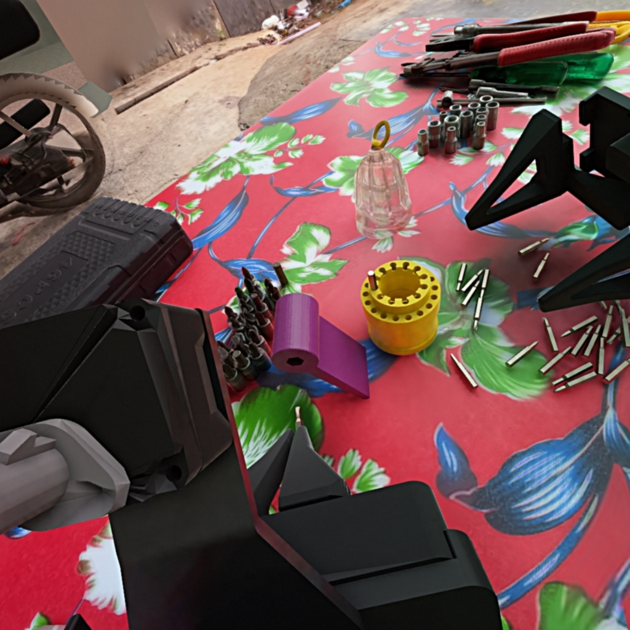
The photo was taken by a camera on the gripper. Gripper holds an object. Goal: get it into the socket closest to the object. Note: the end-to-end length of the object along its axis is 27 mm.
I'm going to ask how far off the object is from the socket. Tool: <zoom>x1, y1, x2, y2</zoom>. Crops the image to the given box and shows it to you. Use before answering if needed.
<zoom>210, 320, 340, 450</zoom>
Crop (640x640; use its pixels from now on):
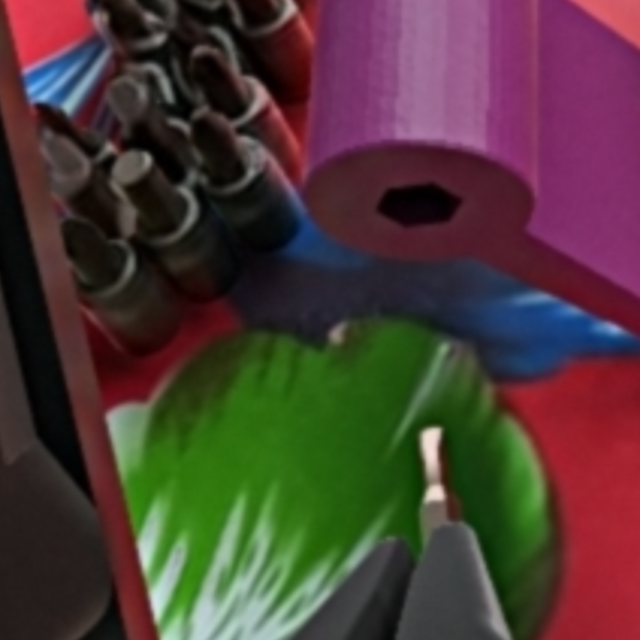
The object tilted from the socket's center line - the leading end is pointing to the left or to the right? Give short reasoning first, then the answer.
Leading end at (430, 430)
10 mm back along its center line: (440, 517)
If it were straight, that would be at (427, 521)
The difference has a component of 13.3 px to the right
At about 9.68 px/mm, that's 13.3 / 9.68 = 1.4 mm
Its tail end leans asin(1.4 / 10) = 8° that way, so its leading end points to the left
=> Left
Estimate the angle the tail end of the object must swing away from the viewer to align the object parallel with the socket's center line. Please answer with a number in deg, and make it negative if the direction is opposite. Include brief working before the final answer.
Leading end at (430, 430)
10 mm back along its center line: (440, 517)
If it were straight, that would be at (427, 521)
The difference has a component of 3.3 px toward the viewer
At about 3.56 px/mm, that's 3.3 / 3.56 = 0.9 mm
Its tail end leans asin(0.9 / 10) = 5° that way, so its leading end points away from the viewer
=> 5
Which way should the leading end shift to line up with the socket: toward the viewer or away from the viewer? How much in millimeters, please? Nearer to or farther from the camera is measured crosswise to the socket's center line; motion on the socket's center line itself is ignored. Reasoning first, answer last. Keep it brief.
Leading end at (430, 430), socket at (418, 205)
Gap along the axis ≈ 25.5 mm
Pushed straight in, it lands at (437, 219)
Its miss has a component of 13.5 px away from the viewer
Scale that way ≈ 4.37 px/mm
Offset = 13.5 / 4.37 = 3.1 mm
=> 3.1 mm toward
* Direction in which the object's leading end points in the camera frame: [-0.14, -0.74, 0.66]
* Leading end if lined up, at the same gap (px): (410, 417)
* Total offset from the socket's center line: 3.8 mm
